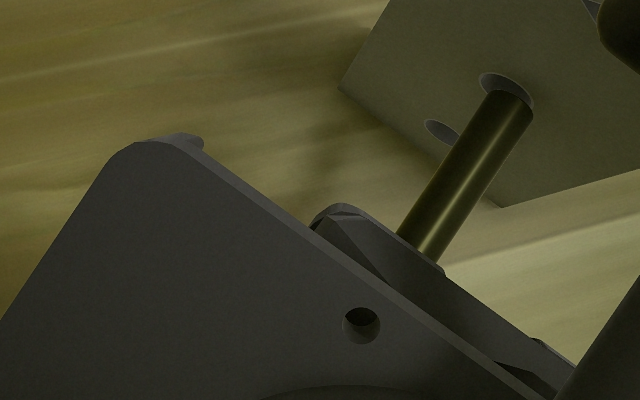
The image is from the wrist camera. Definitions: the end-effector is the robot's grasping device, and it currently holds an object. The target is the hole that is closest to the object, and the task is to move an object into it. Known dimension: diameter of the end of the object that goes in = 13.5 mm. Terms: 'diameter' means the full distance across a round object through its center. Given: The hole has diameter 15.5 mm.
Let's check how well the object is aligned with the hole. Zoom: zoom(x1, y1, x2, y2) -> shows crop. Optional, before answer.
zoom(350, 0, 640, 290)
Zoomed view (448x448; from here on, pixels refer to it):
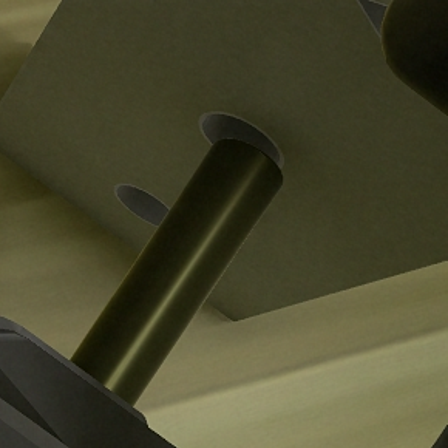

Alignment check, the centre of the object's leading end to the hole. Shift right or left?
left

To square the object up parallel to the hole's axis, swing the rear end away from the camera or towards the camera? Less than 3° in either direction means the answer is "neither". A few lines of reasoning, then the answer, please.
Leading end at (249, 161)
30 mm back along its center line: (157, 303)
If it were straight, that would be at (155, 303)
The difference has a component of 1.3 px towards the camera
At about 1.76 px/mm, that's 1.3 / 1.76 = 0.7 mm
Its rear end leans asin(0.7 / 30) = 1° that way, so its leading end points away from the camera
So: neither

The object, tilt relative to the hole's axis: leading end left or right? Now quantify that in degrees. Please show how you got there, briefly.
Leading end at (249, 161)
30 mm back along its center line: (157, 303)
If it were straight, that would be at (155, 303)
The difference has a component of 1.8 px right
At about 6.15 px/mm, that's 1.8 / 6.15 = 0.3 mm
Its rear end leans asin(0.3 / 30) = 1° that way, so its leading end points left
So: 1° left

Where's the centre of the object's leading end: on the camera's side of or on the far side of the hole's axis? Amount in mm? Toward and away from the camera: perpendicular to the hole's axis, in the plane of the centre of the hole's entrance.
8.7 mm to the camera's side

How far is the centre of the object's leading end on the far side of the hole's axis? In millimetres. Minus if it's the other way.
-8.7

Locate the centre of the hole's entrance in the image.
(240, 142)

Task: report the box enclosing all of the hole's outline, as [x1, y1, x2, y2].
[202, 113, 280, 170]

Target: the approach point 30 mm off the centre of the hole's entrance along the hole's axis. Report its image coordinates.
(151, 276)

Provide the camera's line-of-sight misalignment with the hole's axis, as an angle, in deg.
64

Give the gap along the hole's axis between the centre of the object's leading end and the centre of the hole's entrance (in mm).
6.3

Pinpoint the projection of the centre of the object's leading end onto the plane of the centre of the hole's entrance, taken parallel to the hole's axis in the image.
(268, 132)
